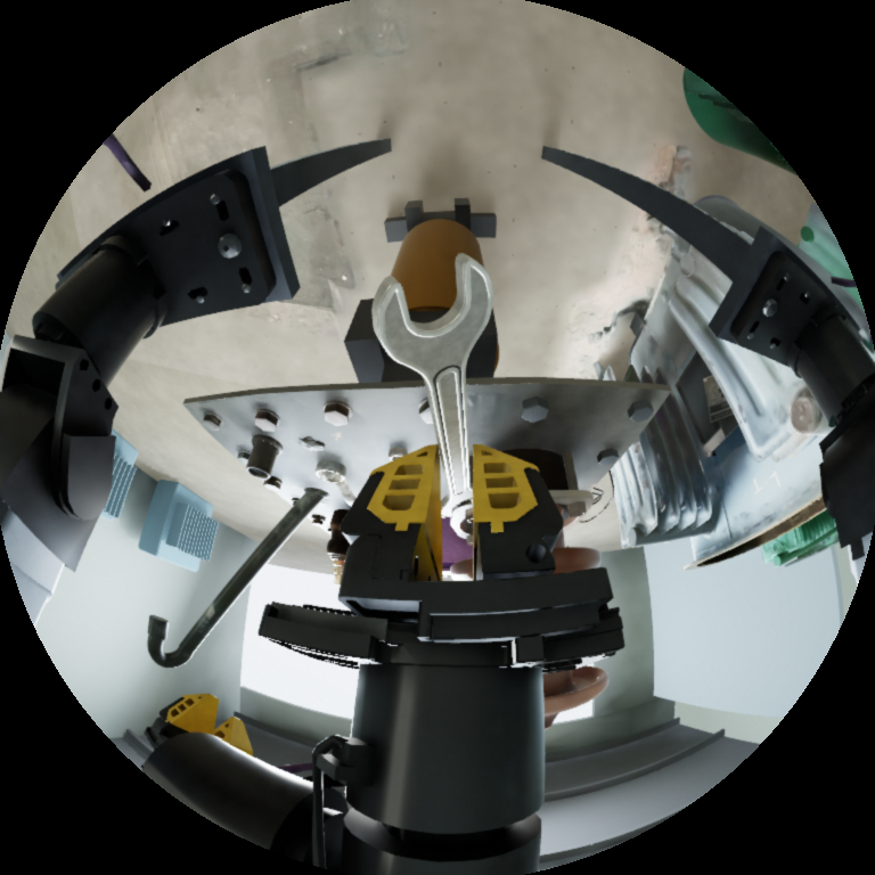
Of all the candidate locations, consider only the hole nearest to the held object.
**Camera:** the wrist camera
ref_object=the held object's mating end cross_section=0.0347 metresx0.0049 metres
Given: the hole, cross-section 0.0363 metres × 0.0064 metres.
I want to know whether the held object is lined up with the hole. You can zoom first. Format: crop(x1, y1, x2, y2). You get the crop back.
crop(330, 370, 570, 610)
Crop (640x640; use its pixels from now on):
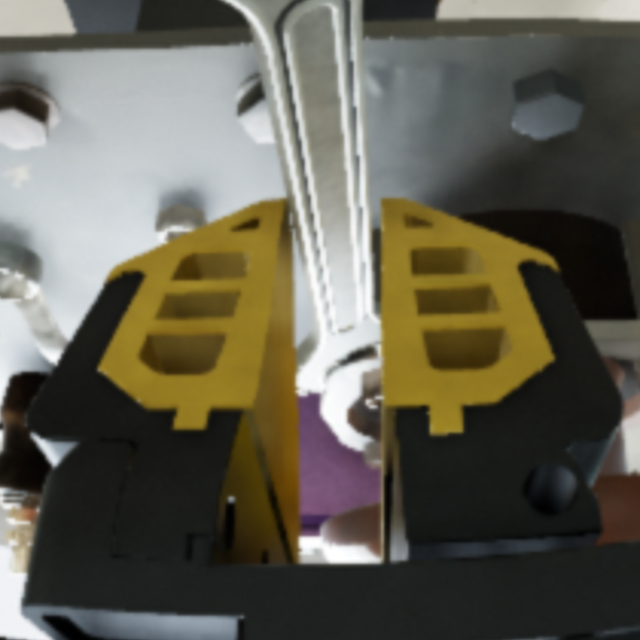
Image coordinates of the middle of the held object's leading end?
[350, 367]
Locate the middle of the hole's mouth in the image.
[334, 522]
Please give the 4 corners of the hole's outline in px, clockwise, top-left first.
[292, 514], [378, 514], [378, 529], [291, 529]
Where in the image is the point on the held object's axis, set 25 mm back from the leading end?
[346, 337]
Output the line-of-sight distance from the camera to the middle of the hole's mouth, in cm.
35.4 cm
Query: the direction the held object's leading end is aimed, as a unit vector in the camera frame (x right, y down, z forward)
[0.11, 0.49, 0.86]
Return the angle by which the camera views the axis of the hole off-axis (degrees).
9 degrees
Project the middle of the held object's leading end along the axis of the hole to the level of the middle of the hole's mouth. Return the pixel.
[352, 478]
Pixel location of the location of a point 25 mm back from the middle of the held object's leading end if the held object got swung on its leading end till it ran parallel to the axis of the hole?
[349, 331]
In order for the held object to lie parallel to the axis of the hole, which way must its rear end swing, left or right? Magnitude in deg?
Right, 2 degrees
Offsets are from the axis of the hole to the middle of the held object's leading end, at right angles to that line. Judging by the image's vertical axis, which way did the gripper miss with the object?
Up
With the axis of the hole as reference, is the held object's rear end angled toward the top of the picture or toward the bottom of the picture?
Down
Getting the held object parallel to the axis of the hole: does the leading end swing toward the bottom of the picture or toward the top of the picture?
Down
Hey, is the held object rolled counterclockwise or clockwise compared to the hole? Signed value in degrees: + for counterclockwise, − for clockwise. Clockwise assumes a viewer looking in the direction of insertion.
27
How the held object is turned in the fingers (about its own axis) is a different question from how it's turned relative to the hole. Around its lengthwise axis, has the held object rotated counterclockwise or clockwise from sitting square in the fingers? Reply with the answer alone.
Counterclockwise
